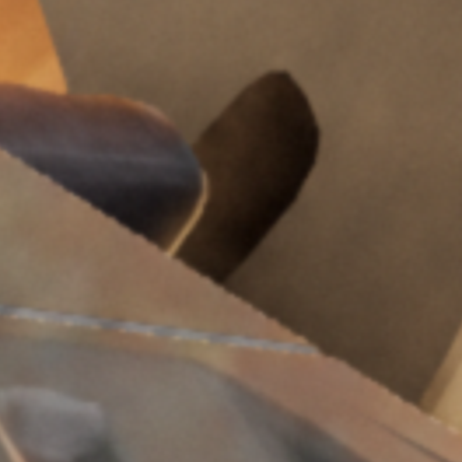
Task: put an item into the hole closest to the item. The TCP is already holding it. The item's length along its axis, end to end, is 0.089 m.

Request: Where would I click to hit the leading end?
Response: x=158, y=216
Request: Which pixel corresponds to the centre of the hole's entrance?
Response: x=221, y=195
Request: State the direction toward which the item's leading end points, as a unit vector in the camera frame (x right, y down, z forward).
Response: [0.68, 0.18, 0.71]
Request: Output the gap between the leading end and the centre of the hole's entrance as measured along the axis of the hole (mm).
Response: 3 mm
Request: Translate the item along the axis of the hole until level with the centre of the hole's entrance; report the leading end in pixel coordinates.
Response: x=189, y=232
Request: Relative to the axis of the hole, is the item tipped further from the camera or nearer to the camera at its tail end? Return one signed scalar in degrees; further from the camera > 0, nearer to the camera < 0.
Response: -21
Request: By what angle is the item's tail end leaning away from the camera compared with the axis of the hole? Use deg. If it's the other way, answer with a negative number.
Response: -21
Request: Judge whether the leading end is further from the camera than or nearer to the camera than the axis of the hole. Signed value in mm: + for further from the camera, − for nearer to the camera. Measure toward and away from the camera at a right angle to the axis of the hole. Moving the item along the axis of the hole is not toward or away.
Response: 1
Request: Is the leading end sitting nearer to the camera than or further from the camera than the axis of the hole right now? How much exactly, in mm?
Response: Further, 1 mm
